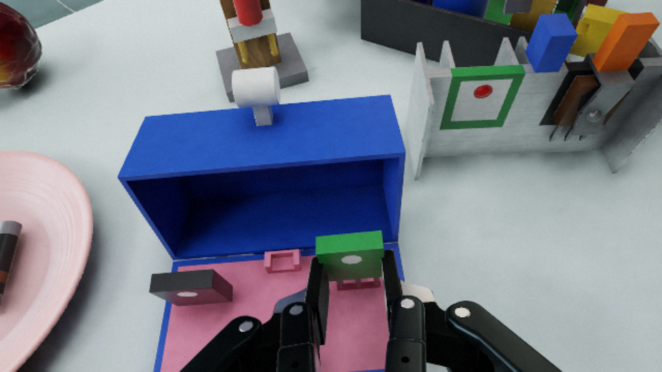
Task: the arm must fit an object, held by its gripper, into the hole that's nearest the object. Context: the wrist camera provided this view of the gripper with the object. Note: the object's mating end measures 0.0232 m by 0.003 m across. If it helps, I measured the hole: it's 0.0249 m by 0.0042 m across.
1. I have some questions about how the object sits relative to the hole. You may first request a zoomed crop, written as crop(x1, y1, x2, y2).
crop(300, 210, 410, 320)
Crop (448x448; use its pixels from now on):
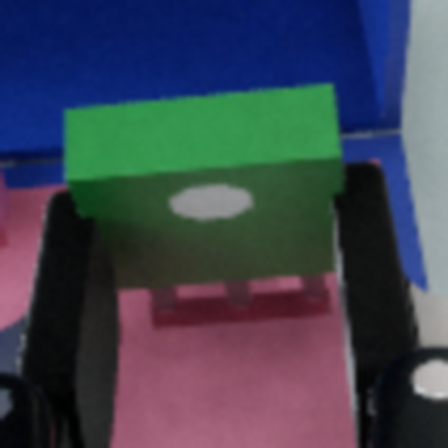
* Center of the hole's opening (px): [240, 308]
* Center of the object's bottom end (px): [242, 304]
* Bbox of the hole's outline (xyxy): [151, 288, 330, 329]
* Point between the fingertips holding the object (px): [221, 237]
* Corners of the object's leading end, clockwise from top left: [163, 303], [321, 290], [322, 304], [164, 317]
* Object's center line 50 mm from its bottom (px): [204, 147]
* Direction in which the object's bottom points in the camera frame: [0.15, 0.56, 0.82]
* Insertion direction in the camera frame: [0.06, 0.56, 0.83]
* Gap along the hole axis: 1 mm
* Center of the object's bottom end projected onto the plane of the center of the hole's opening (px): [242, 307]
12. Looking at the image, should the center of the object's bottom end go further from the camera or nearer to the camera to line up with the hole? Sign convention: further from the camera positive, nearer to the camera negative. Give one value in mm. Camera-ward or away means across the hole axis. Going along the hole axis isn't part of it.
0
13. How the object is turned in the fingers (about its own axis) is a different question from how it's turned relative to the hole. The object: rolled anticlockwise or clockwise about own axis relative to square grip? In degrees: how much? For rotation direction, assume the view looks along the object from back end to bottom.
Anticlockwise, 1°
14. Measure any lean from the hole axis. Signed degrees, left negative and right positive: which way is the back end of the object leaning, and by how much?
-5°
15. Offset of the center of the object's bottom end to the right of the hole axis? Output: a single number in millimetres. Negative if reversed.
0
